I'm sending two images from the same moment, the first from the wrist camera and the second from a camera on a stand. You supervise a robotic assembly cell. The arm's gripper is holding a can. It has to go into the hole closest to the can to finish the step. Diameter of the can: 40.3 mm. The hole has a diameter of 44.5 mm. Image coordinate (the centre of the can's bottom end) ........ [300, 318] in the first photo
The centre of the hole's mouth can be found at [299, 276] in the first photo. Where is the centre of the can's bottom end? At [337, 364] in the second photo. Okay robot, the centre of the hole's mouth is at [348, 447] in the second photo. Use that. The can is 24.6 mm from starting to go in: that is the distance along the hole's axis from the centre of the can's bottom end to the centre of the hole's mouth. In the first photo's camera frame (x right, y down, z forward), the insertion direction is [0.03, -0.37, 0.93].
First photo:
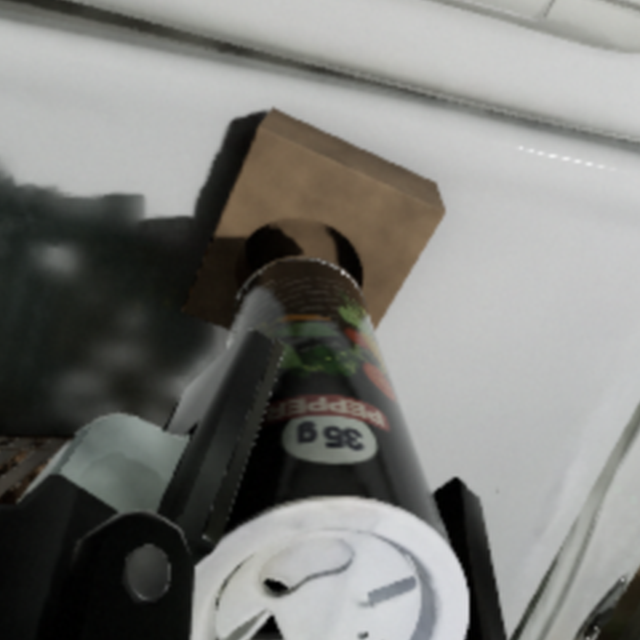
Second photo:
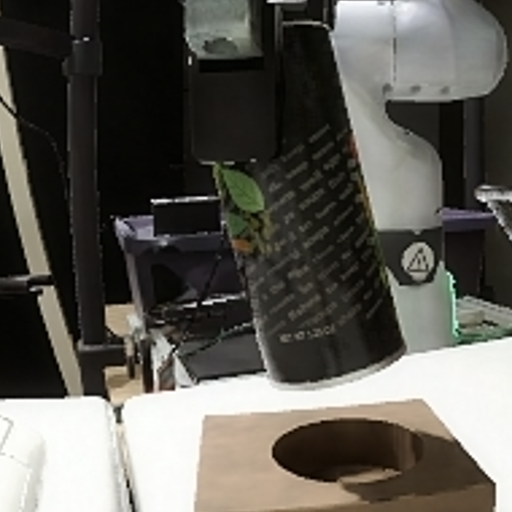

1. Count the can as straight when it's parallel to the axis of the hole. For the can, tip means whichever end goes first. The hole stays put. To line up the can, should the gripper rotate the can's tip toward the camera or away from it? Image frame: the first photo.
Rotate the tip 11° toward the camera.
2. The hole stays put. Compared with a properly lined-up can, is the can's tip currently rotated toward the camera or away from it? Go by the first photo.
The tip is rotated 11° away from the camera.
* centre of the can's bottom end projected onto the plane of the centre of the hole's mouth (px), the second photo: [340, 443]
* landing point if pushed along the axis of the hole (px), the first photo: [308, 275]
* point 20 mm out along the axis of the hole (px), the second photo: [345, 383]
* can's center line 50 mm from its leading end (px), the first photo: [307, 425]
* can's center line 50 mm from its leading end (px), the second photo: [292, 191]
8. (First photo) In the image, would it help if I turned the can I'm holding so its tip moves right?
Yes
